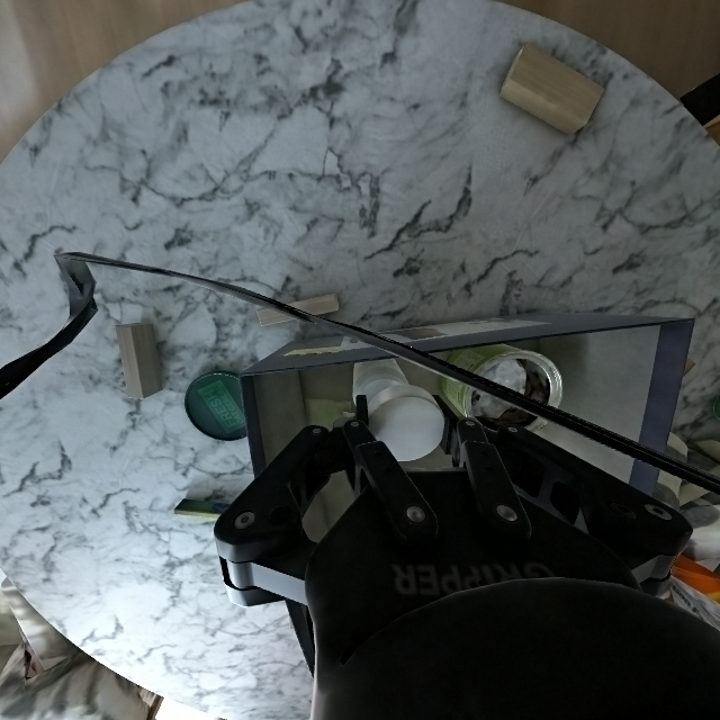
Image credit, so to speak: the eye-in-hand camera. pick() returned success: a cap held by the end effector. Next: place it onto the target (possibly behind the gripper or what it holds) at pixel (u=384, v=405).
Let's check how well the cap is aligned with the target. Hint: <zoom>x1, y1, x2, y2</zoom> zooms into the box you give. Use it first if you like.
<zoom>310, 340, 450, 480</zoom>
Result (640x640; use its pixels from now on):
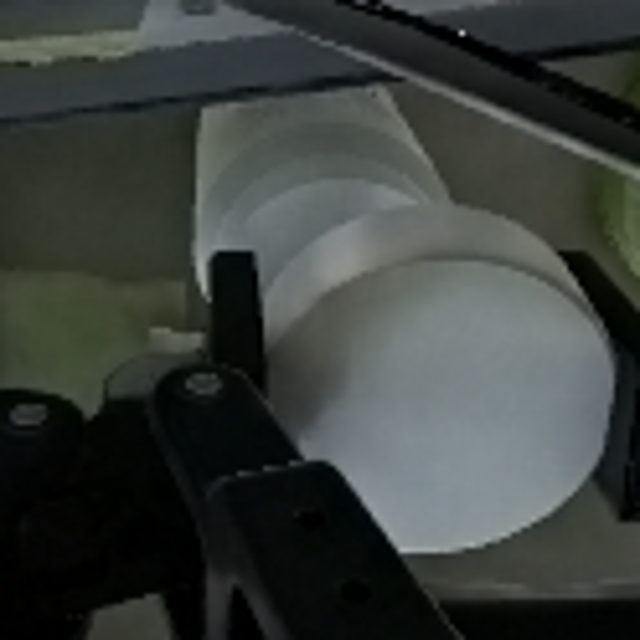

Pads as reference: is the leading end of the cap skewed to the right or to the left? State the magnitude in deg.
0°

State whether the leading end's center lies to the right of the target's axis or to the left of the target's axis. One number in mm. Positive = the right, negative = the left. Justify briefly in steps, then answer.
Leading end at (418, 354), target at (339, 297)
Gap along the axis ≈ 23.3 mm
Pushed straight on, it lands at (391, 281)
Its miss has a component of 54.0 px to the right
Scale that way ≈ 6.36 px/mm
Offset = 54.0 / 6.36 = 8.5 mm
Answer: 8.5

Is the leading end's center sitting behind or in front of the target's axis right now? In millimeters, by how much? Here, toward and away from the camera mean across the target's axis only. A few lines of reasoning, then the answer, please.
Leading end at (418, 354), target at (339, 297)
Gap along the axis ≈ 23.3 mm
Pushed straight on, it lands at (391, 281)
Its miss has a component of 0.9 px toward the viewer
Scale that way ≈ 5.77 px/mm
Offset = 0.9 / 5.77 = 0.2 mm
Answer: in front, 0.2 mm

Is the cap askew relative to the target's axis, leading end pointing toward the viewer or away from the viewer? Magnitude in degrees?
toward, 6°

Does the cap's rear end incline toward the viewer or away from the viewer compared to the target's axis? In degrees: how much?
away, 6°

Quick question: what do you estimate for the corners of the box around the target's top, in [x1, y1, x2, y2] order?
[211, 177, 467, 411]

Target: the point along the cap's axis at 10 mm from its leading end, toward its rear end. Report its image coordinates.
(433, 399)

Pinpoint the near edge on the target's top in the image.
(302, 183)

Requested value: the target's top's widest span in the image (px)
257 px

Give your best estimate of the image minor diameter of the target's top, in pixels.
229 px

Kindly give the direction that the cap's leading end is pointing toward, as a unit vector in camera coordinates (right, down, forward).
[-0.02, -0.36, 0.93]

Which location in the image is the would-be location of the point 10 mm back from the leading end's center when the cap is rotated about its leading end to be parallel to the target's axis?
(432, 392)

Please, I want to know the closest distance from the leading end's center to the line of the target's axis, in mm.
8.5 mm
